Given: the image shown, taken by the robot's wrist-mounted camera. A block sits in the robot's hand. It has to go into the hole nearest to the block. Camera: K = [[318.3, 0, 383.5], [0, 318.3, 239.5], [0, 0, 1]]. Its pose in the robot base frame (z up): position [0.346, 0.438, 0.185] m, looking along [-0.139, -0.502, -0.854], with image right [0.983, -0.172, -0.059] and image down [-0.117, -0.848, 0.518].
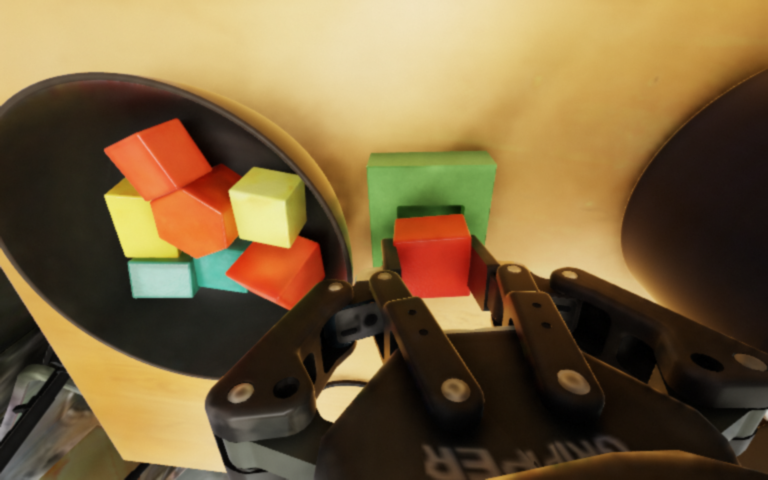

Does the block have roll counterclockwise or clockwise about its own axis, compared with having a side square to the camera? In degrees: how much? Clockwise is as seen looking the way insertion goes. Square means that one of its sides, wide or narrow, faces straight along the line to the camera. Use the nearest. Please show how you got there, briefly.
Across its leading end, its midline runs from [397, 246] to [463, 242]
Square to the camera, that would run from [398, 247] to [463, 240]
So it's rolled about 3° clockwise
Answer: 3° clockwise

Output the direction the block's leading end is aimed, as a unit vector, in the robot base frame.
[0.00, -0.03, -1.00]

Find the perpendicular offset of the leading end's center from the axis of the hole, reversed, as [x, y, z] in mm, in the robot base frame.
[0.2, 1.5, 0.0]

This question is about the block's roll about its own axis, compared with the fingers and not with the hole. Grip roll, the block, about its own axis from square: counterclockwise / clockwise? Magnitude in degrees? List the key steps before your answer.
Across its leading end, its midline runs from [397, 246] to [463, 242]
Square in the fingers, that would run from [397, 243] to [463, 244]
So it's rolled about 6° counterclockwise
Answer: 6° counterclockwise

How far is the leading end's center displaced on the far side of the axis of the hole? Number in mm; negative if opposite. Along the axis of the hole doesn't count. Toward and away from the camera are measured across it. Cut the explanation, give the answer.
1.5

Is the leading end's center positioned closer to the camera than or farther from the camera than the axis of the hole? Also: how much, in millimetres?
1.5 mm farther

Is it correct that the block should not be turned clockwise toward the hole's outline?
No

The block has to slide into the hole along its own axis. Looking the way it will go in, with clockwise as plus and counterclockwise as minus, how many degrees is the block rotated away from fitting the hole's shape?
-5°
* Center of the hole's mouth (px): [429, 234]
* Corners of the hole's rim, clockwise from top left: [396, 205], [465, 205], [459, 260], [397, 259]
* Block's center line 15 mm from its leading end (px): [431, 259]
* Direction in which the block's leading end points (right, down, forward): [0.07, -0.49, 0.87]
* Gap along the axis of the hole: 8.6 mm
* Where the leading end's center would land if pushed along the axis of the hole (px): [429, 236]
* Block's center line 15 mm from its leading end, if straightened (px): [432, 259]
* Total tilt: 2°
